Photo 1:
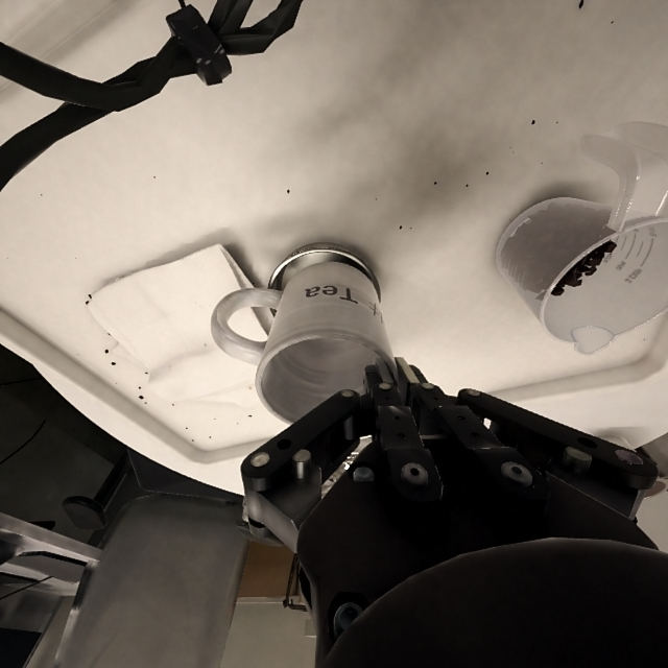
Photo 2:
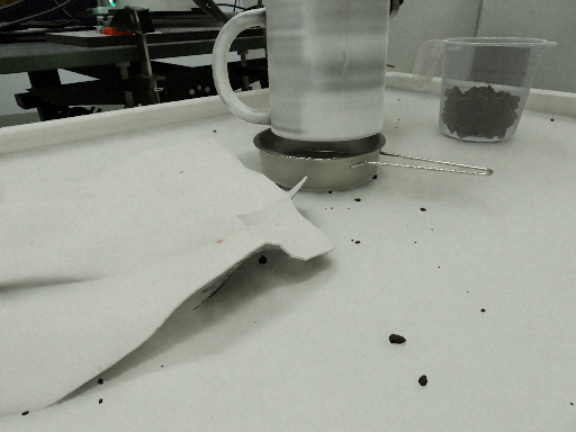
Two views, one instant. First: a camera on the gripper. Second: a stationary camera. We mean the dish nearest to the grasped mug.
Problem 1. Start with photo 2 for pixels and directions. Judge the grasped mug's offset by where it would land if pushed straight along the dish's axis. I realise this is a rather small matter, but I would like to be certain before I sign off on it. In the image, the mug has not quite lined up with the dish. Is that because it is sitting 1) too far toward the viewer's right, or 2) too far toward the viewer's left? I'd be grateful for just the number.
1

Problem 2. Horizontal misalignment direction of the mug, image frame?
right

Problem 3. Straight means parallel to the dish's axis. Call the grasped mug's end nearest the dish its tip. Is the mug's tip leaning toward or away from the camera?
It's leaning toward the camera.
